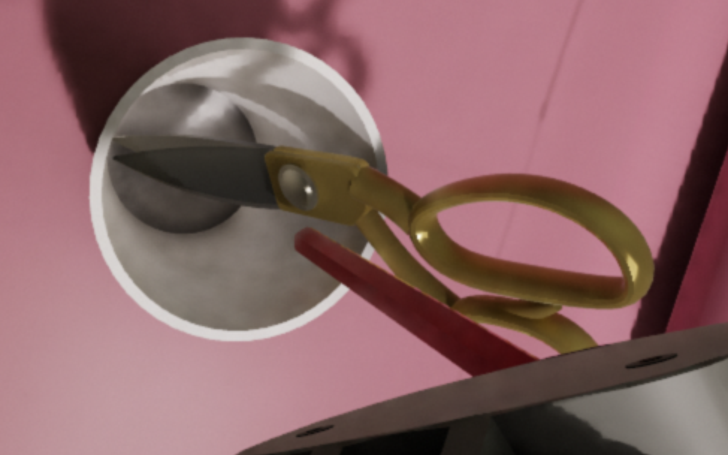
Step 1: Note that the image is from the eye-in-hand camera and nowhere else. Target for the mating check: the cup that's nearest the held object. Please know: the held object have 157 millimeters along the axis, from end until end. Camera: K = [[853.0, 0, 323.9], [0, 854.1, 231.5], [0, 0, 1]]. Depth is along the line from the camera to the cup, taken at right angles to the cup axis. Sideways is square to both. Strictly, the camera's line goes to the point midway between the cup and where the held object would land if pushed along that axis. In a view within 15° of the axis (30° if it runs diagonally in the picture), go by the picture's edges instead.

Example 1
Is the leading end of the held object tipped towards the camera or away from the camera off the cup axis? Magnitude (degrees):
Away, 1°
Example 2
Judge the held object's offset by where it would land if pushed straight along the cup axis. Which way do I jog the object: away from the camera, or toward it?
toward
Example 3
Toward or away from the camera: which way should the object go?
Toward the camera
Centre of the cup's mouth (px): (246, 193)
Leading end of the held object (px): (307, 241)
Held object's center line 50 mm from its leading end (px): (367, 280)
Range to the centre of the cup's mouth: 23.4 cm
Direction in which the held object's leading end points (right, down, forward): [-0.29, -0.16, 0.94]
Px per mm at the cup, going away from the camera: 3.6
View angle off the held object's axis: 19°
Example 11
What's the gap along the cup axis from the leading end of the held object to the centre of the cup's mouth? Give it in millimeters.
Can't tell exactly from nearly end-on: roughly 0 to 5 mm. A look from the side would settle it.
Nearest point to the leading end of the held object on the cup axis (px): (247, 193)
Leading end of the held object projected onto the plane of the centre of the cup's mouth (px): (306, 240)
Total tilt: 1°
